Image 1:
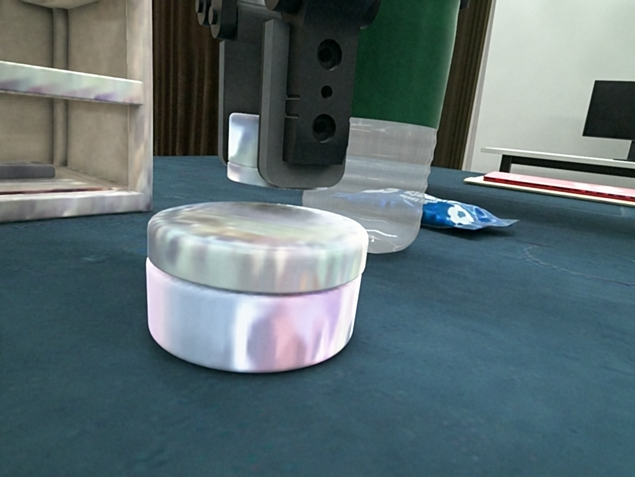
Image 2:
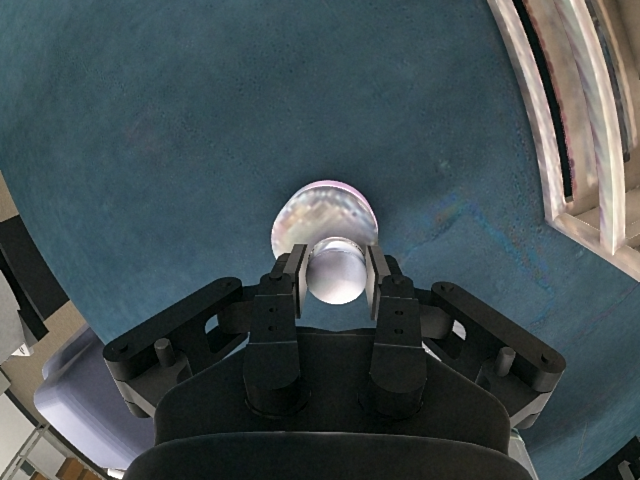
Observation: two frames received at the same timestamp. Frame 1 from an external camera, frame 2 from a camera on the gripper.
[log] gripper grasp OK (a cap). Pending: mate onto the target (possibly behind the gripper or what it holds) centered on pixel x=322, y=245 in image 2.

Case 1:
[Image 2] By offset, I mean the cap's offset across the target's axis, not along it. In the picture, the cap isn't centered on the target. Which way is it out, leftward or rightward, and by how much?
Rightward, 8.7 mm
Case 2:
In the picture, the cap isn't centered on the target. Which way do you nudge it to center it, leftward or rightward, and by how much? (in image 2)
Leftward, 8.7 mm
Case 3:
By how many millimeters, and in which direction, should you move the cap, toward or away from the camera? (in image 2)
5.9 mm toward the camera
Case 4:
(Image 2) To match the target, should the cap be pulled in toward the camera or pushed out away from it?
Pulled in
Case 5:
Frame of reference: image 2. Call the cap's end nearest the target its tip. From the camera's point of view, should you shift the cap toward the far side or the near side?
The near side
